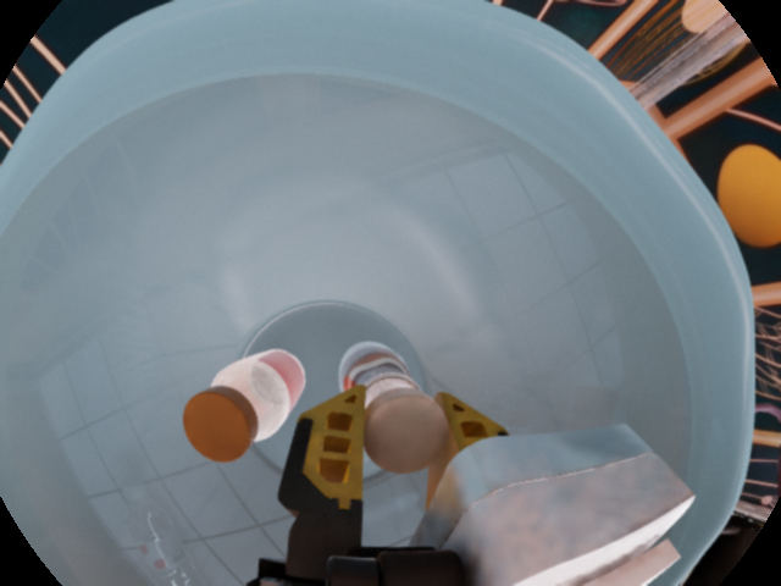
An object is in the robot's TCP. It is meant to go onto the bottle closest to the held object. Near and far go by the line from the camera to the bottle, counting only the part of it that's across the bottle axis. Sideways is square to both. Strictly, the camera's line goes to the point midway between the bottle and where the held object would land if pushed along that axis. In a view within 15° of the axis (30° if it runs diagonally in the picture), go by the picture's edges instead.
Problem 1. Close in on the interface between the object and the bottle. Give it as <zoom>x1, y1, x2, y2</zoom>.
<zoom>350, 340, 480, 470</zoom>
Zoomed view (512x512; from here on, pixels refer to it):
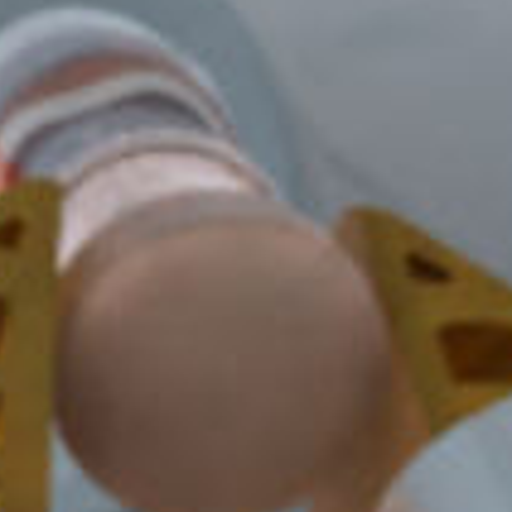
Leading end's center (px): (204, 341)
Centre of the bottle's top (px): (178, 298)
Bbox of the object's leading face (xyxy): [41, 188, 361, 480]
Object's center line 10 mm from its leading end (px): (220, 371)
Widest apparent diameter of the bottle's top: 267 px
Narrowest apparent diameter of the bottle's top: 244 px
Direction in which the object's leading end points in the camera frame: [-0.13, 0.09, 0.99]
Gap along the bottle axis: 18.0 mm
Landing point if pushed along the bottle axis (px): (178, 296)
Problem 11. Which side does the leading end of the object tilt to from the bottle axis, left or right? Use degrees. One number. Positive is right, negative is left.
2
